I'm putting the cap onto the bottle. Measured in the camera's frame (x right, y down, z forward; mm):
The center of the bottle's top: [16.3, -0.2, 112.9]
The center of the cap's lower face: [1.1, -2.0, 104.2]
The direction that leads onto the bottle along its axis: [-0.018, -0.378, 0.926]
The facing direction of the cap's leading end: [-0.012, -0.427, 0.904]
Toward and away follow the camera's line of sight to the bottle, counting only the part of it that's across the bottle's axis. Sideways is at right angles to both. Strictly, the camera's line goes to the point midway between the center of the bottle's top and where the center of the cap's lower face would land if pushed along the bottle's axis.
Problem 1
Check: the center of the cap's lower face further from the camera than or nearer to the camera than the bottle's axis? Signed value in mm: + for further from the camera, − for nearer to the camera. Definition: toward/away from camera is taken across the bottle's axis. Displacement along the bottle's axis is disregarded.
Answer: -8.7
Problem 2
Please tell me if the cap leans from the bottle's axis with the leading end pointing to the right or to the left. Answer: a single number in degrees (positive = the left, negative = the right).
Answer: -1
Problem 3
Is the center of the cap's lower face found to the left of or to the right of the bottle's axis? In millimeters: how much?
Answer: left, 13.6 mm
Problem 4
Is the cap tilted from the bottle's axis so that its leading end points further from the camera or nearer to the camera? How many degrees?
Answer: nearer, 3°
